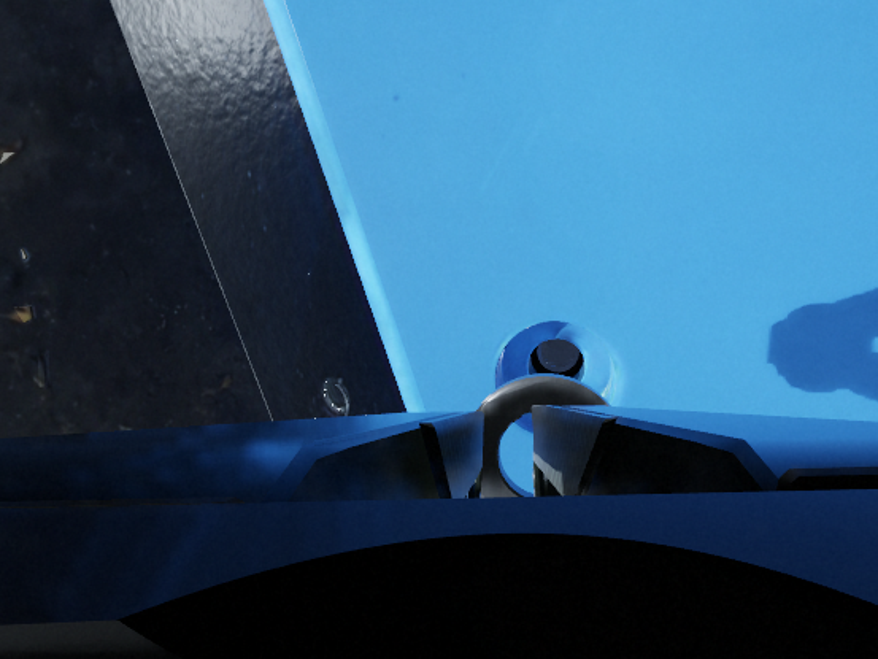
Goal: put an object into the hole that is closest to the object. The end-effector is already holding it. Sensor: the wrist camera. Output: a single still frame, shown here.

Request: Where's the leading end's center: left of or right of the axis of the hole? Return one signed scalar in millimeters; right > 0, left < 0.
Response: -1.0

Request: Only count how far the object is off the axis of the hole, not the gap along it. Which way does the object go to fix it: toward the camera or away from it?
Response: Away from the camera, 11.6 mm.

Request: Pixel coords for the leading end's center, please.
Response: (545, 451)

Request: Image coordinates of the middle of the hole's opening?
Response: (555, 380)

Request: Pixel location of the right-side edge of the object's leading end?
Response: (626, 458)

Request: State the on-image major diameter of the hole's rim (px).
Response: 120

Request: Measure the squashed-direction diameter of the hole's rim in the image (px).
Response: 115

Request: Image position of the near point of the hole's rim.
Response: (560, 321)

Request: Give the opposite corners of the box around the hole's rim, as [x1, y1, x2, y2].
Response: [495, 321, 615, 437]

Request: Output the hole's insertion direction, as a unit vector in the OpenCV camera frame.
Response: [0.02, -0.13, 0.99]

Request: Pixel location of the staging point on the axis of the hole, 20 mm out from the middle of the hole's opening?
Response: (554, 401)

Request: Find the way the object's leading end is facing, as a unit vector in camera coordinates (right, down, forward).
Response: [0.03, -0.13, 0.99]

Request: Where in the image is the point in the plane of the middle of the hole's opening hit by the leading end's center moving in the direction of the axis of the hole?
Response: (555, 346)
